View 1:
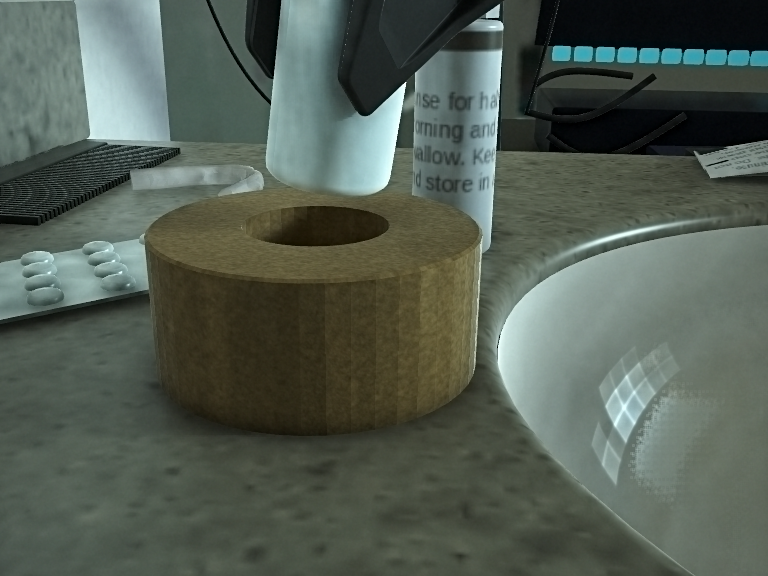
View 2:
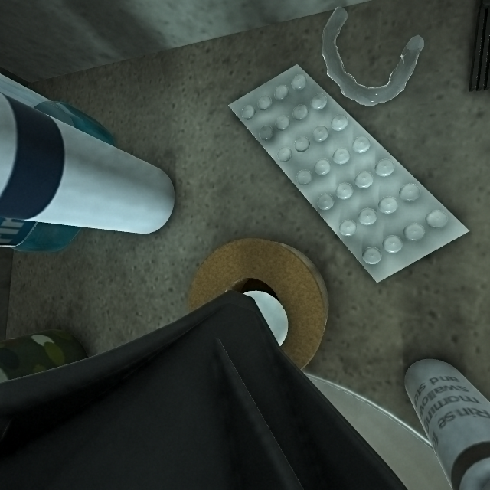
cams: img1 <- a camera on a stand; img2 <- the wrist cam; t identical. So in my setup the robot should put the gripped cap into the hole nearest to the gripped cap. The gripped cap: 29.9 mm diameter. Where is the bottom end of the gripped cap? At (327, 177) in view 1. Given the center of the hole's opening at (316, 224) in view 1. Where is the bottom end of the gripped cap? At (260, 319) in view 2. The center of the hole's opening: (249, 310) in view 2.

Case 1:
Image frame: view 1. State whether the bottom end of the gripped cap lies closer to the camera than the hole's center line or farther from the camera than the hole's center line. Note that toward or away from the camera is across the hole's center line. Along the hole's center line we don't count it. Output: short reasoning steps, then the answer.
View 1: leading end at (327, 177), hole at (316, 224)
View 2: leading end at (260, 319), hole at (249, 310)
Let g be the gap along the axis, d the offset away from view 1's camera, and s the offset to the right in view 1
s ≈ 2.8 mm
In view 1 it looks 11.2 mm out along the axis: 0.96 g + 0.27 d = 11.2
In view 2 it looks -2.4 mm out along the axis: 0.38 g - 0.83 d + 0.4 s = -2.4
Solving: g = 9.3 mm, d = 8.5 mm
So: Farther

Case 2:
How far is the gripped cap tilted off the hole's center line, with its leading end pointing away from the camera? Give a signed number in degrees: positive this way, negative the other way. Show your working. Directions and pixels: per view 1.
If it were straight, the gripped cap would be seen about 78° from end-on
It's seen about 72° from end-on
Its back end leans 78 - 72 = 6° closer to the camera, so its leading end points farther from the camera
So: 6

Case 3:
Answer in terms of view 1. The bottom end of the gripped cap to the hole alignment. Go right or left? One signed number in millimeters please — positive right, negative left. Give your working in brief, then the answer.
Leading end at (327, 177), hole at (316, 224)
Gap along the axis ≈ 9.3 mm
Pushed straight in, it lands at (327, 214)
Its miss has a component of 11.6 px right
Scale that way ≈ 4.19 px/mm
Offset = 11.6 / 4.19 = 2.8 mm
So: -2.8

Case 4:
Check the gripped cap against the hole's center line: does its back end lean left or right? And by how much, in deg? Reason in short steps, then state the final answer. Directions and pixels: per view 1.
Leading end at (327, 177)
20 mm back along its center line: (338, 94)
If it were straight, that would be at (325, 92)
The difference has a component of 12.1 px right
At about 4.34 px/mm, that's 12.1 / 4.34 = 2.8 mm
Its back end leans asin(2.8 / 20) = 8° that way, so its leading end points left
So: Right, 8°
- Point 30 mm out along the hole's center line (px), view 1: (313, 93)
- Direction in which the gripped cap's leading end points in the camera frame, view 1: [-0.16, 0.89, 0.42]
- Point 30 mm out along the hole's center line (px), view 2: (226, 323)
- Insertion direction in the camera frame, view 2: [0.35, 0.04, 0.93]
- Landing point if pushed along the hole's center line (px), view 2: (265, 315)

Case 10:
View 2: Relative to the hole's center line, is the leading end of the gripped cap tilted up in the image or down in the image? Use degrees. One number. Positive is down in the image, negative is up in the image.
-8

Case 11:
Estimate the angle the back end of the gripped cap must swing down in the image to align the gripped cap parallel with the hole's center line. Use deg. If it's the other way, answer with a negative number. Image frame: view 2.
-8
